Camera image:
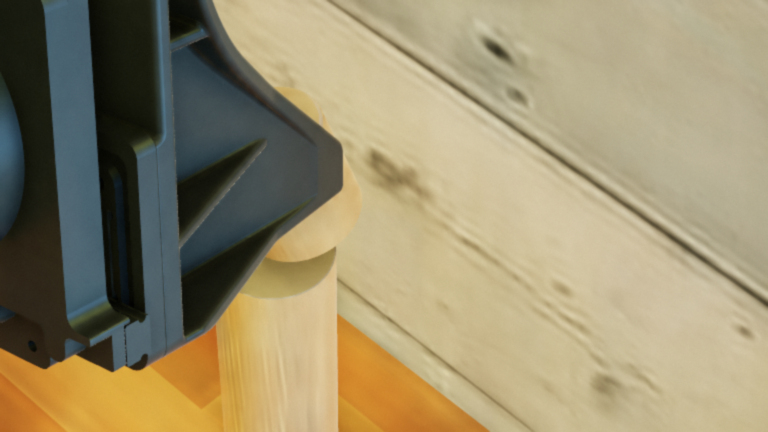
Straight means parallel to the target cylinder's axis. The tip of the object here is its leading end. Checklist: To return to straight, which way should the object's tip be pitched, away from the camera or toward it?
The tip should be pitched 2° toward the camera.
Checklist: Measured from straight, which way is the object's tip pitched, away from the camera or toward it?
The tip is pitched 2° away from the camera.
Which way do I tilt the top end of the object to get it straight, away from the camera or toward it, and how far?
Away from the camera, 2 degrees
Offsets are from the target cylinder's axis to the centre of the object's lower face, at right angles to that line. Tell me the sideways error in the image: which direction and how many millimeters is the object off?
Right, 7 mm
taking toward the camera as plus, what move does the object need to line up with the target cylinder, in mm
+4 mm
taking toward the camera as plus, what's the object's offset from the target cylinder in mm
-4 mm
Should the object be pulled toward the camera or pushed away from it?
pulled
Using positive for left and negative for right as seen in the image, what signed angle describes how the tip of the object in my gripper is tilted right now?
-17°
